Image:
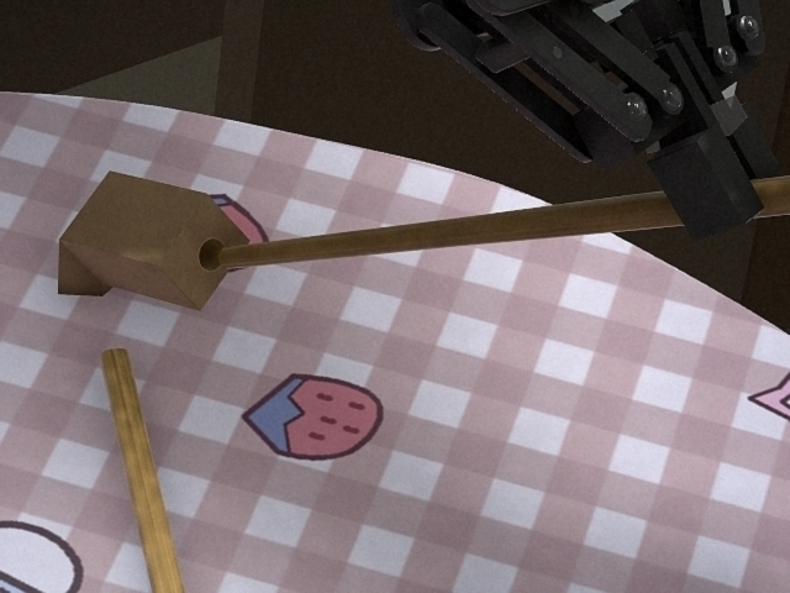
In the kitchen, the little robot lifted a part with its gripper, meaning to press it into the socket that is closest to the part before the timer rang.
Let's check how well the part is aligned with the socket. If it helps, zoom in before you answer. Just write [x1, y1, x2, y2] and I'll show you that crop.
[160, 200, 290, 330]
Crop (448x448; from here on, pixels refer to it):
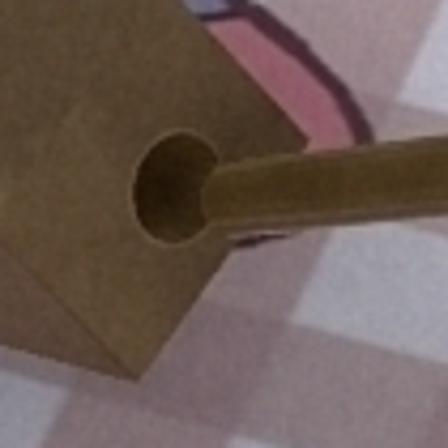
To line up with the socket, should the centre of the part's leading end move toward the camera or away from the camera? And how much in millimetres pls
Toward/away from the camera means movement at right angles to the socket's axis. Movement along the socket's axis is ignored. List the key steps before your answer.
Leading end at [221, 201], socket at [177, 188]
Gap along the axis ≈ 2.7 mm
Pushed straight in, it lands at [197, 195]
Its miss has a component of 20.9 px away from the camera
Scale that way ≈ 11.47 px/mm
Offset = 20.9 / 11.47 = 1.8 mm
Answer: toward, 1.8 mm
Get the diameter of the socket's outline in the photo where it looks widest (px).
111 px
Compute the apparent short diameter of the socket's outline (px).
86 px
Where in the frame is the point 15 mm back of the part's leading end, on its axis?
[367, 184]
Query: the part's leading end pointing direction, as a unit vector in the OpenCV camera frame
[-0.69, 0.06, 0.72]
